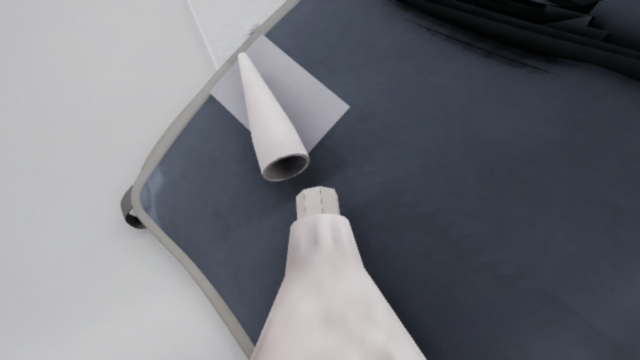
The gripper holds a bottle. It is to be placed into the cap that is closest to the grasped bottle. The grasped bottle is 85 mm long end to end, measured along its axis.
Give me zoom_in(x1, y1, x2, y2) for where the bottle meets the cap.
zoom_in(190, 100, 450, 360)
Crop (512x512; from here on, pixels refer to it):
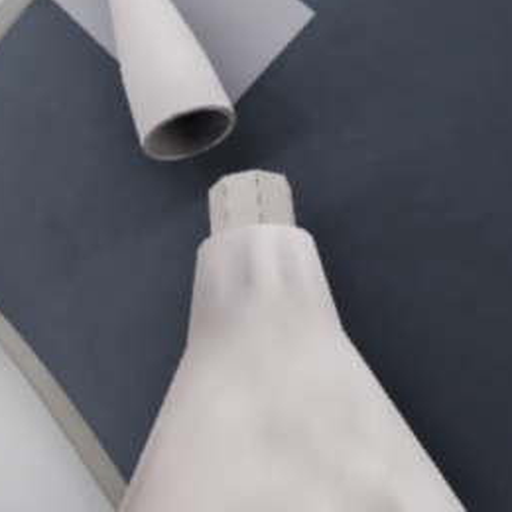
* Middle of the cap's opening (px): (190, 134)
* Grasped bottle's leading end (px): (249, 189)
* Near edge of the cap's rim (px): (181, 115)
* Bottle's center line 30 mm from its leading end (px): (272, 413)
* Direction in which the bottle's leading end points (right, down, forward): [-0.10, -0.87, 0.49]
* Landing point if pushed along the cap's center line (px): (216, 111)

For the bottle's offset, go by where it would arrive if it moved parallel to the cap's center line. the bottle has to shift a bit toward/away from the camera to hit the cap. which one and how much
away, 3.8 mm

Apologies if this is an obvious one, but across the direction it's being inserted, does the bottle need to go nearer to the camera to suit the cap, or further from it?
further

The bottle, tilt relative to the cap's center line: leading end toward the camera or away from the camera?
Away

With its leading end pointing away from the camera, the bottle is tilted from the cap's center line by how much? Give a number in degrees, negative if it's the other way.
7

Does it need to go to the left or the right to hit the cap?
left

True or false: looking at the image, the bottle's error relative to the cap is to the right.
True
